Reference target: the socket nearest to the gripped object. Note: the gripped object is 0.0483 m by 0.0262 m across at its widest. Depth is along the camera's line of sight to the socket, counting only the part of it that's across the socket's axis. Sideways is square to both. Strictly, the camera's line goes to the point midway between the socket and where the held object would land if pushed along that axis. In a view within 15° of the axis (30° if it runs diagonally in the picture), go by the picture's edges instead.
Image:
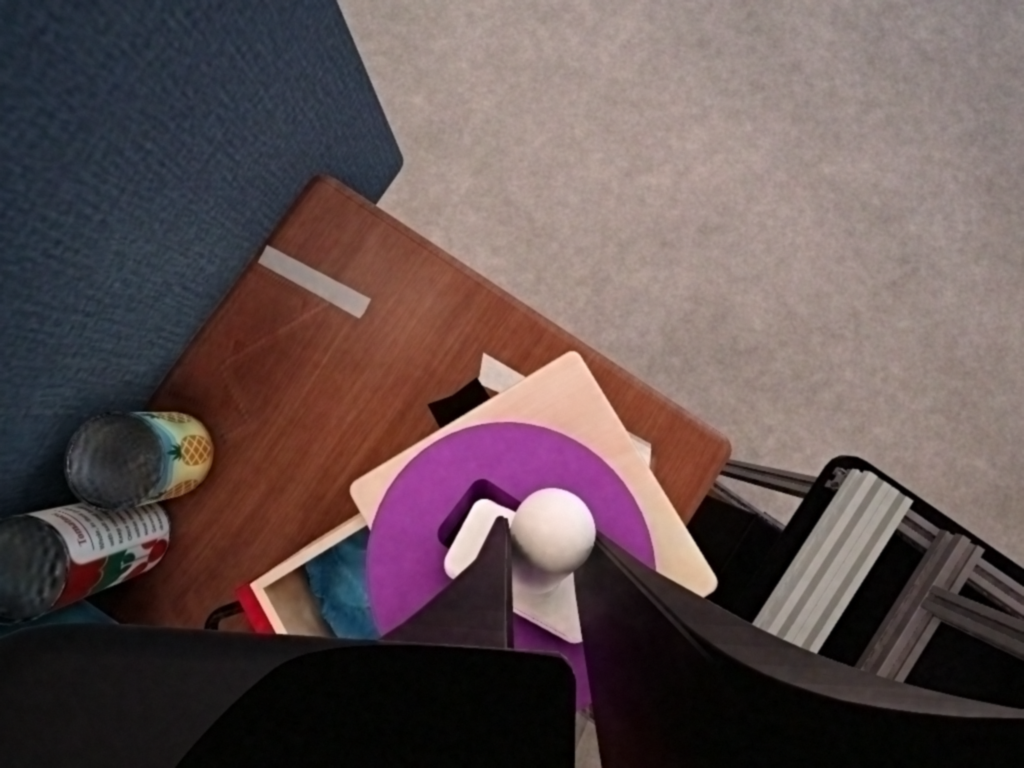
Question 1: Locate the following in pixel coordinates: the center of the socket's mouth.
(516, 545)

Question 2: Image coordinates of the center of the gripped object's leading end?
(525, 569)

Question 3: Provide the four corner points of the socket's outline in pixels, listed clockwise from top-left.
(479, 474), (598, 554), (559, 629), (431, 536)

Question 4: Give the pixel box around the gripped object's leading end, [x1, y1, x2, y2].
[439, 499, 608, 649]

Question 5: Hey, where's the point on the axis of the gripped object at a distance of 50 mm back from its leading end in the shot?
(557, 524)

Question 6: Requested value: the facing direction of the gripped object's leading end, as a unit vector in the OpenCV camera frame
[-0.12, 0.54, 0.83]

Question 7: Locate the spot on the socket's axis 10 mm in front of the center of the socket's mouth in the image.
(520, 536)

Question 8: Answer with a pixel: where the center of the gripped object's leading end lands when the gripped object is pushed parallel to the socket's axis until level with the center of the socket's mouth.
(523, 572)

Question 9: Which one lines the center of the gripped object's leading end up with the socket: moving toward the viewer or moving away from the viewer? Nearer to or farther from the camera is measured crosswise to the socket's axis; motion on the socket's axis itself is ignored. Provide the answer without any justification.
away

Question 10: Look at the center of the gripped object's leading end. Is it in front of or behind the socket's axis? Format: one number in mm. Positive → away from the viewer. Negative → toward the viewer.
-6.4

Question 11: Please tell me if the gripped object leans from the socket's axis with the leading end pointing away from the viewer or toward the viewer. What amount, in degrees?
away, 3 degrees

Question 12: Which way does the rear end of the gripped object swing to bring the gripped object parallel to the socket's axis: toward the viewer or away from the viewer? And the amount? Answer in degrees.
away, 3 degrees

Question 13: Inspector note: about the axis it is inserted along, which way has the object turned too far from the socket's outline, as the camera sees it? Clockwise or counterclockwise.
counterclockwise

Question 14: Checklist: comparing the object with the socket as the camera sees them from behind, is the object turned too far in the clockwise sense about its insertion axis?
No

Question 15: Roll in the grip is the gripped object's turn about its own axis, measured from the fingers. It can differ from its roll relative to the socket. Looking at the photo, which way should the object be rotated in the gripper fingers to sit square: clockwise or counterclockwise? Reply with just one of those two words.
counterclockwise

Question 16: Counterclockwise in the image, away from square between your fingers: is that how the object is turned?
No
